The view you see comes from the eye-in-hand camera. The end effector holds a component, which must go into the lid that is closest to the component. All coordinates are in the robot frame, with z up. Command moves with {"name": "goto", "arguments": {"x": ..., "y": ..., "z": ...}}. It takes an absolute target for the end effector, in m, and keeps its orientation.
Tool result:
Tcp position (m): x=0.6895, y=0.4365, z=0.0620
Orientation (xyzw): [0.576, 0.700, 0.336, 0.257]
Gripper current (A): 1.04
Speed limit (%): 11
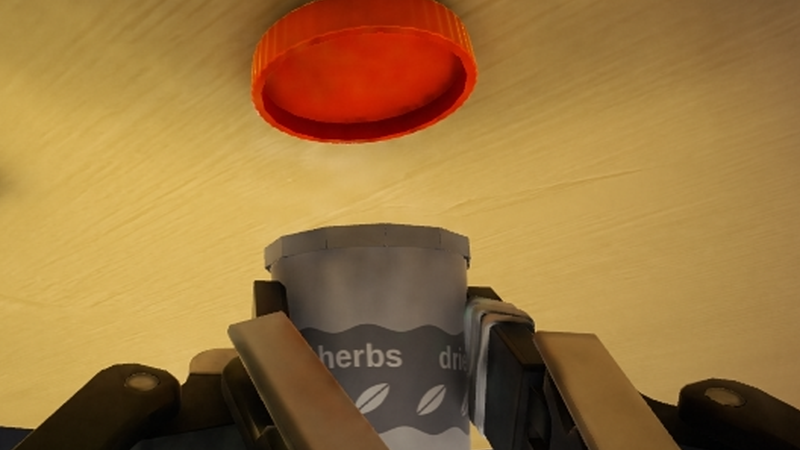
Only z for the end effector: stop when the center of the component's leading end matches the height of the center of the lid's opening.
{"name": "goto", "arguments": {"x": 0.6895, "y": 0.4365, "z": 0.0275}}
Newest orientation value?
[0.576, 0.700, 0.336, 0.257]
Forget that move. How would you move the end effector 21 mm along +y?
{"name": "goto", "arguments": {"x": 0.6895, "y": 0.4575, "z": 0.0620}}
